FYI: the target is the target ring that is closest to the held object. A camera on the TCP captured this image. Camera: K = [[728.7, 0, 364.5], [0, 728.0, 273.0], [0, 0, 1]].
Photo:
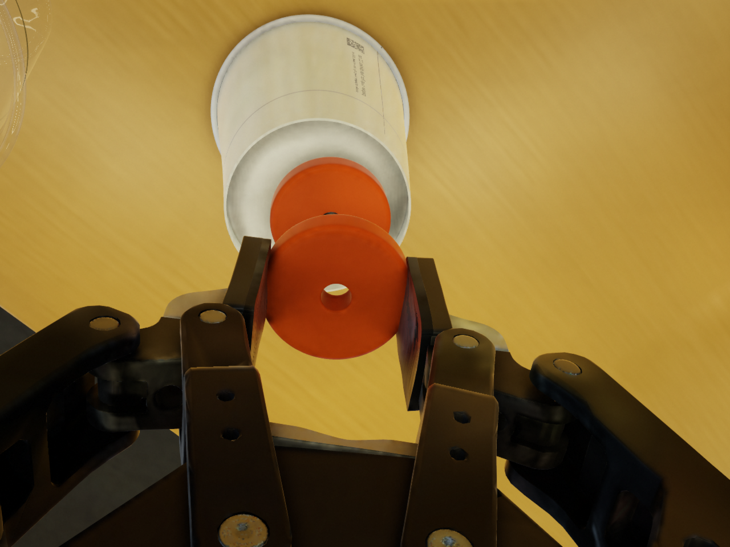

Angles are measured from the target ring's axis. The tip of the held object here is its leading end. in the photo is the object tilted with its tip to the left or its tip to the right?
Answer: right

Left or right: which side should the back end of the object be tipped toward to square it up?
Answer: Right

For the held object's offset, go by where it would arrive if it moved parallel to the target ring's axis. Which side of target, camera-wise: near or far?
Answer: Near.
